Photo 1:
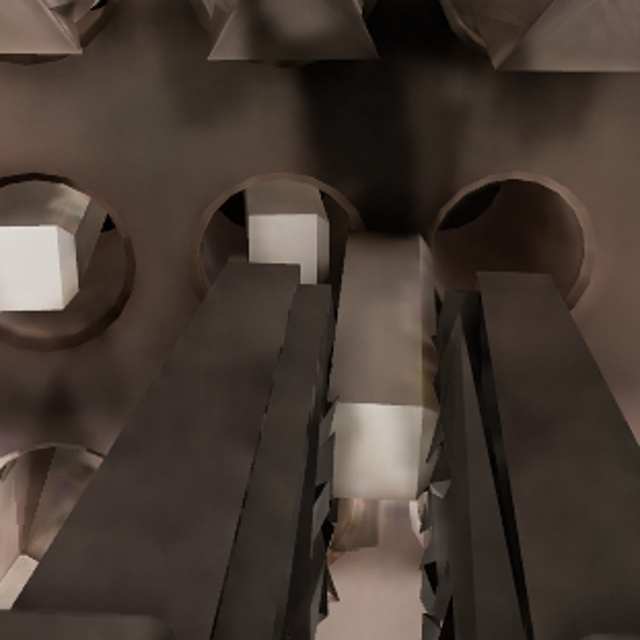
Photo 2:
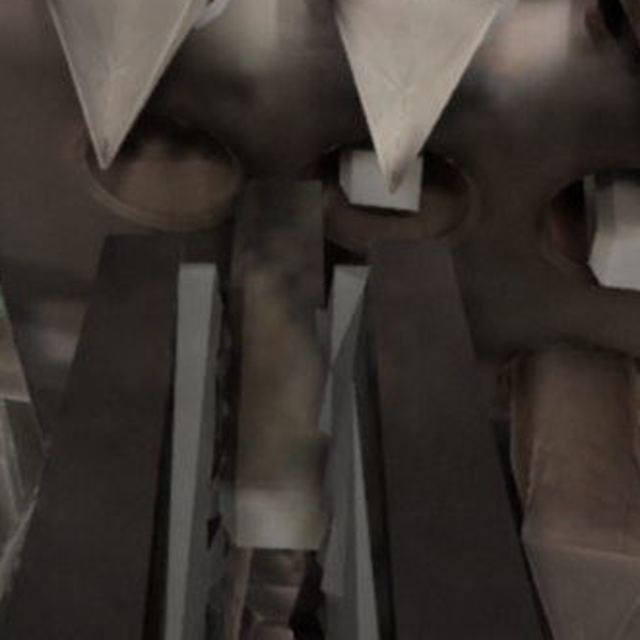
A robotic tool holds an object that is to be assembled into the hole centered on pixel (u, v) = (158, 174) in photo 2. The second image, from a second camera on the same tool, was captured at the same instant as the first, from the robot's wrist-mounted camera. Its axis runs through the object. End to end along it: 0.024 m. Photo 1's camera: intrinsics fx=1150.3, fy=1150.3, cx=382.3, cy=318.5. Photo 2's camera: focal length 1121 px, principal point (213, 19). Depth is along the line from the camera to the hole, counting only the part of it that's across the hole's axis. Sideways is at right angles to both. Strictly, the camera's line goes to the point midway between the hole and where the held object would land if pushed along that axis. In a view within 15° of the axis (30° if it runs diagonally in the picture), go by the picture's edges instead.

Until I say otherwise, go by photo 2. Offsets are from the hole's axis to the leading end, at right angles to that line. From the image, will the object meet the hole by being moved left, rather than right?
Yes
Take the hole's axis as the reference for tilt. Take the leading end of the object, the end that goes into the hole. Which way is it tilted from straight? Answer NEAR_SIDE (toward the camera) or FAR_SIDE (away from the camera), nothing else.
FAR_SIDE
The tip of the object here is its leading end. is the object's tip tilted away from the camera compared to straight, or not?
yes
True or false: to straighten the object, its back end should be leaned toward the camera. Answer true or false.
false
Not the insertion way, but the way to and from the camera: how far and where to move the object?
2 mm farther from the camera
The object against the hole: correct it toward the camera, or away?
away
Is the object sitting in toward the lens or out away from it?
in
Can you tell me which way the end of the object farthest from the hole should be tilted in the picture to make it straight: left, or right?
Left
